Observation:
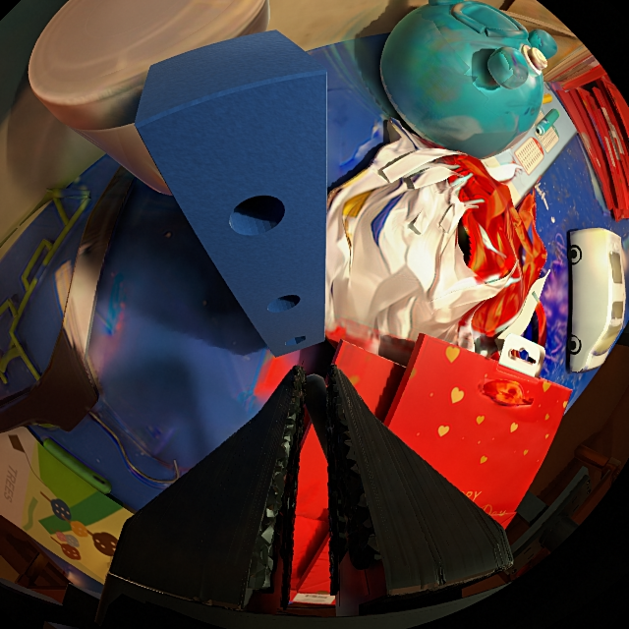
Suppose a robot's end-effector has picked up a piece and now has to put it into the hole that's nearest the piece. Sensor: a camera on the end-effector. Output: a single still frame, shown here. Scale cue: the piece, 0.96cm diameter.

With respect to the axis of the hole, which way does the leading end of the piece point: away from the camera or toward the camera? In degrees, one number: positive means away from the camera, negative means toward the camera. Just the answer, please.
-15

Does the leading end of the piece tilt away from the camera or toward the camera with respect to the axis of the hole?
toward

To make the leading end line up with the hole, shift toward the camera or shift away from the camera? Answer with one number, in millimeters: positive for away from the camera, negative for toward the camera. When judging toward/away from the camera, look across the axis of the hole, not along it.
-4

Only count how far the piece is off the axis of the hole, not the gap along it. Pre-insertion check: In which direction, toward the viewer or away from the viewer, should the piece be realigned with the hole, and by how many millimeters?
Toward the viewer, 4 mm
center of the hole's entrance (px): [283, 303]
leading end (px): [308, 376]
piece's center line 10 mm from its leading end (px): [317, 401]
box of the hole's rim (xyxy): [267, 294, 300, 312]
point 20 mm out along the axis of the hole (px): [300, 352]
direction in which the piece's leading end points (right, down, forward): [-0.34, -0.94, 0.09]
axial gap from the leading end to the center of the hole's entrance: 28 mm
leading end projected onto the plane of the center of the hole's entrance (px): [285, 308]
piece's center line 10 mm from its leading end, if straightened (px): [317, 401]
